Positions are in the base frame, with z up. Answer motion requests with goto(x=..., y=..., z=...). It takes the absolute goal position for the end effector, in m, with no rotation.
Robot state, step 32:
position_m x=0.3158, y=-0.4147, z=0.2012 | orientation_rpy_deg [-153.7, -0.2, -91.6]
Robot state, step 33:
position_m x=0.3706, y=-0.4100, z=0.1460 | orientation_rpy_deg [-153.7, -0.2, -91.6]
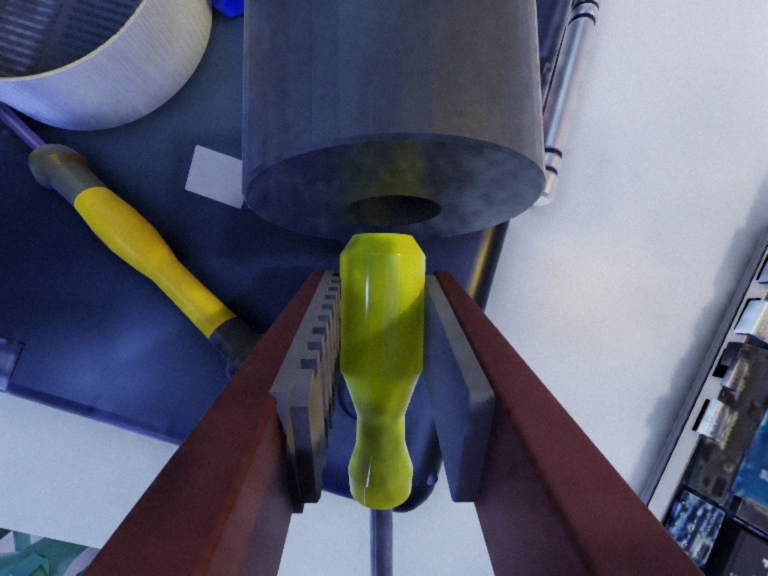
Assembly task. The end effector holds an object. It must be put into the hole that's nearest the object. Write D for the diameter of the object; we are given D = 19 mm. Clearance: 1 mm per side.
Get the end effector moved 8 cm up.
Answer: goto(x=0.3706, y=-0.4100, z=0.2260)

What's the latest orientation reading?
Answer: [-153.7, -0.2, -91.6]

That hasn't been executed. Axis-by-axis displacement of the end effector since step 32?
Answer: x=0.0548, y=0.0047, z=-0.0552
